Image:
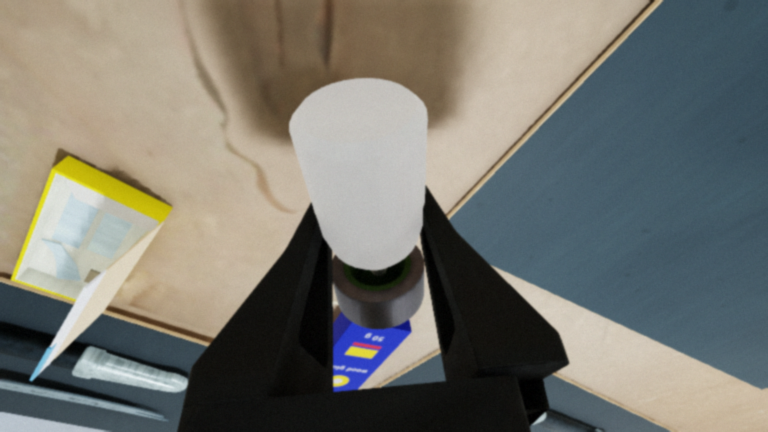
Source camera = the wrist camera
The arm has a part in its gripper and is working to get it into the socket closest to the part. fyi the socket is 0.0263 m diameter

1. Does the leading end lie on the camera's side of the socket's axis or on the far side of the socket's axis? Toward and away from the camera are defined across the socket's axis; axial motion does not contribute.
camera's side
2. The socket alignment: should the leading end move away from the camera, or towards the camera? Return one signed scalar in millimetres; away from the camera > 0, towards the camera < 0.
4.1
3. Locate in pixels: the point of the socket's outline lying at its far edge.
(374, 243)
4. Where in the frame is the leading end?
(378, 269)
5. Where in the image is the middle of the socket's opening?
(377, 263)
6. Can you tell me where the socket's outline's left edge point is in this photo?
(349, 266)
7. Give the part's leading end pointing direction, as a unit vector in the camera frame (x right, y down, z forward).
[0.06, 0.67, 0.74]
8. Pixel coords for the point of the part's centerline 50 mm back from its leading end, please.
(368, 189)
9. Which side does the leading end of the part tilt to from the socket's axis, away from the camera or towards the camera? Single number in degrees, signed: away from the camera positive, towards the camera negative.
7
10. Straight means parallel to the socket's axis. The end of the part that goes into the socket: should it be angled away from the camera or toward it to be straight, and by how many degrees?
Toward the camera, 7°
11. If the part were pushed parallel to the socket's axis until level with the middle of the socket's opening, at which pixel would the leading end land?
(379, 269)
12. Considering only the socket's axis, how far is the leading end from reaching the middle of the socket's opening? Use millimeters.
0.5 mm
